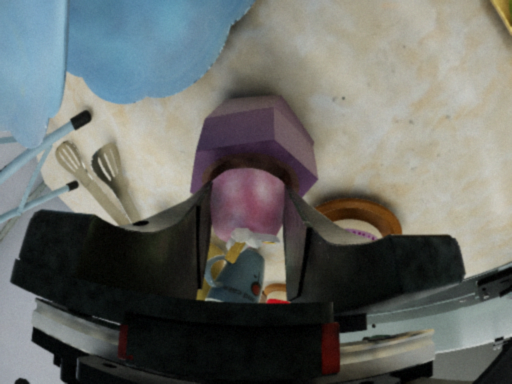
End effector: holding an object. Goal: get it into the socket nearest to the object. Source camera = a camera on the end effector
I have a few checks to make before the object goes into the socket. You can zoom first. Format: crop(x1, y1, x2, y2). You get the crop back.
crop(140, 120, 330, 310)
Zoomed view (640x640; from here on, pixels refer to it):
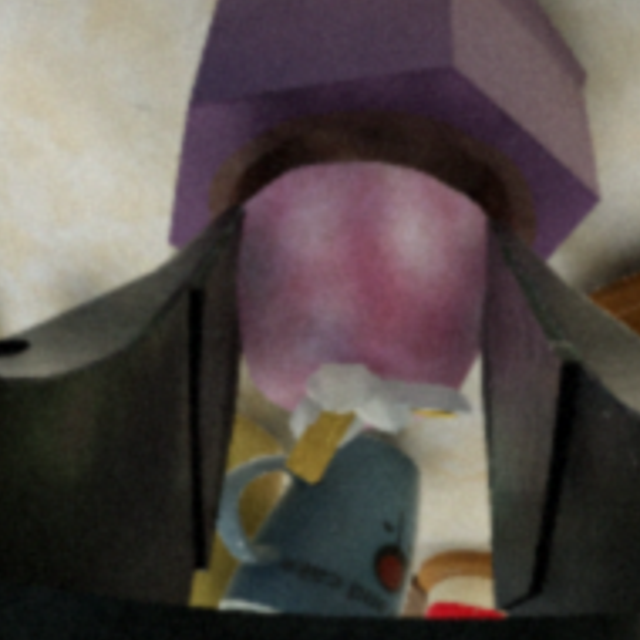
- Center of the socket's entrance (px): (371, 224)
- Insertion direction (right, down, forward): [0.03, -0.83, 0.55]
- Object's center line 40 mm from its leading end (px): (352, 430)
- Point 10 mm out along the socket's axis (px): (369, 265)
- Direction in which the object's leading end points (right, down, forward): [0.04, -0.80, 0.60]
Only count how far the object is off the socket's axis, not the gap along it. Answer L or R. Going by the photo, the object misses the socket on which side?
L
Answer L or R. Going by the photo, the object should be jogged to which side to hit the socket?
R
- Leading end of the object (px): (364, 247)
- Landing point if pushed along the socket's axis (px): (366, 223)
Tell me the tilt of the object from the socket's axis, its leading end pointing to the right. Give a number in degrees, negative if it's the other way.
0
